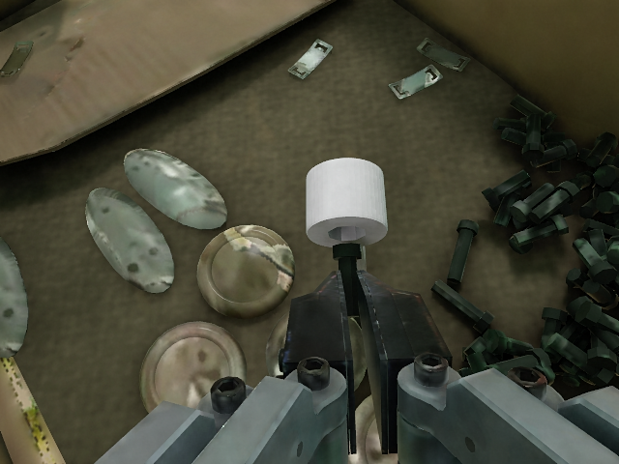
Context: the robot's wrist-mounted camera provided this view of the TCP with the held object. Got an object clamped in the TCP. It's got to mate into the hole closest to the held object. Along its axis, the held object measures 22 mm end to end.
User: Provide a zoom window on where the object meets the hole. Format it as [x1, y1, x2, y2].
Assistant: [270, 210, 430, 370]
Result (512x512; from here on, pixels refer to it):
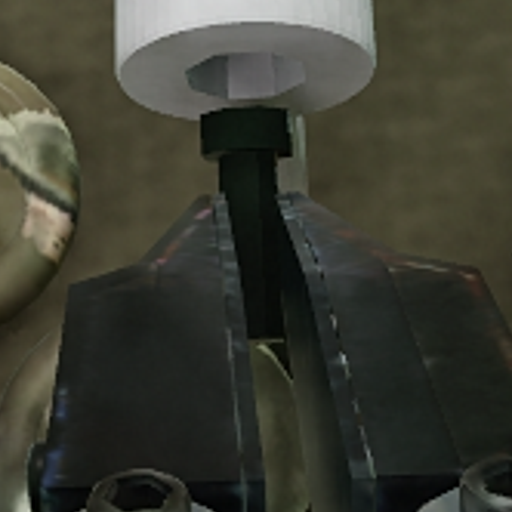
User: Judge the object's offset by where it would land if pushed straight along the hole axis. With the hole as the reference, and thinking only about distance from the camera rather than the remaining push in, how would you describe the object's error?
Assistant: Further from the camera than the target
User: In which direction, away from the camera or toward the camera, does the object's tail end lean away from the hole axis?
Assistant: away
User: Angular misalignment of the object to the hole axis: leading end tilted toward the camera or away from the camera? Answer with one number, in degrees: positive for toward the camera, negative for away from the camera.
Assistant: +10
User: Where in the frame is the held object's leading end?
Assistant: [245, 115]
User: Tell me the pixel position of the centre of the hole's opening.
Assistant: [245, 76]
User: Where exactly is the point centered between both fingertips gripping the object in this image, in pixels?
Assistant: [247, 214]
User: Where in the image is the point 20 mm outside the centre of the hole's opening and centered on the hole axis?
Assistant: [253, 278]
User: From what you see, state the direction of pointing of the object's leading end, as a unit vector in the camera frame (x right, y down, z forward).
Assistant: [-0.03, -0.97, 0.23]
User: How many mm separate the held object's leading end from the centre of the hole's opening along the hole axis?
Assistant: 3.0 mm
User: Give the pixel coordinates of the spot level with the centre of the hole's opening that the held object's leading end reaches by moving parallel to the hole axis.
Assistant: [244, 86]
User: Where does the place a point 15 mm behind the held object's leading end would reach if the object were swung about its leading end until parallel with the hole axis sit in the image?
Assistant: [251, 265]
